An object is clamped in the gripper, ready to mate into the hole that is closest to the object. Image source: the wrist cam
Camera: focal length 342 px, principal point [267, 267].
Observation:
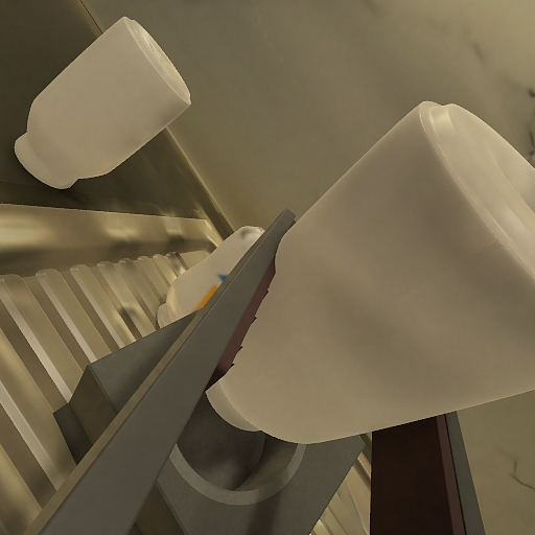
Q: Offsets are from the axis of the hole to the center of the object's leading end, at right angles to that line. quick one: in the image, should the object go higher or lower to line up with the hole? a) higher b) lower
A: b

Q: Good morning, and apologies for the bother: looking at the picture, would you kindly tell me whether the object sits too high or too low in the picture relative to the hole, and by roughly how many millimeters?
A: Too high, by 7.2 mm

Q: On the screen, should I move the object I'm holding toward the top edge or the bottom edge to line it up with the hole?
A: bottom

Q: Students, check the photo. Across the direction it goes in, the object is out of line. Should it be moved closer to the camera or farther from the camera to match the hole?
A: Closer

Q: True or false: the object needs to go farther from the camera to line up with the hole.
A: False

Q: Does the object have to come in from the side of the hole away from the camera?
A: Yes
